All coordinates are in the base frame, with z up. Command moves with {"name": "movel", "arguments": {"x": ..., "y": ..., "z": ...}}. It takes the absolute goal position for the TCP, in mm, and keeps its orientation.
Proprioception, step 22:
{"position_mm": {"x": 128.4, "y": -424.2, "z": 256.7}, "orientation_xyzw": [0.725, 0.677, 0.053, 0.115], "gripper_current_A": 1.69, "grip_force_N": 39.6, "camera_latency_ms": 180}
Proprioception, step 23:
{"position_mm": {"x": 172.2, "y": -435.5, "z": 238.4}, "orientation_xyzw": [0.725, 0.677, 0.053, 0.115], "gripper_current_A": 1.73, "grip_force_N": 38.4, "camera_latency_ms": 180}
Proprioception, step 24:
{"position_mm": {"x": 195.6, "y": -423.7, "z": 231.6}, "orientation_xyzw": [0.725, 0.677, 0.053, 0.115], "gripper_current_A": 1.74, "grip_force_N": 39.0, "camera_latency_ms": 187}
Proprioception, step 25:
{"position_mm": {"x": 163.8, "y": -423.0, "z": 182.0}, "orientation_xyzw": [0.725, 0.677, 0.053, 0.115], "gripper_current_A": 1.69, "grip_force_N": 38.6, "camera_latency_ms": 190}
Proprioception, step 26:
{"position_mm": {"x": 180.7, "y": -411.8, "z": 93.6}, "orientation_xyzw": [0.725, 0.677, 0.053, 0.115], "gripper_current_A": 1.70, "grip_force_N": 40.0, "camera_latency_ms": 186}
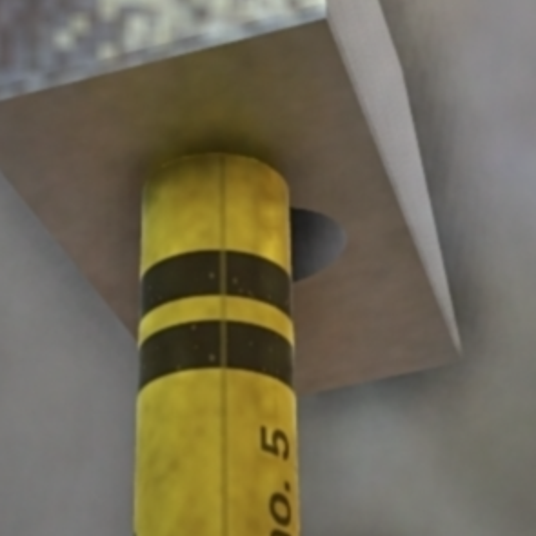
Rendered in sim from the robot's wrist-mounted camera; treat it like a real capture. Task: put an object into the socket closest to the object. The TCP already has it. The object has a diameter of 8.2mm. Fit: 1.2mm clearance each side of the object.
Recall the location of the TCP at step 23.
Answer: {"x": 172.2, "y": -435.5, "z": 238.4}
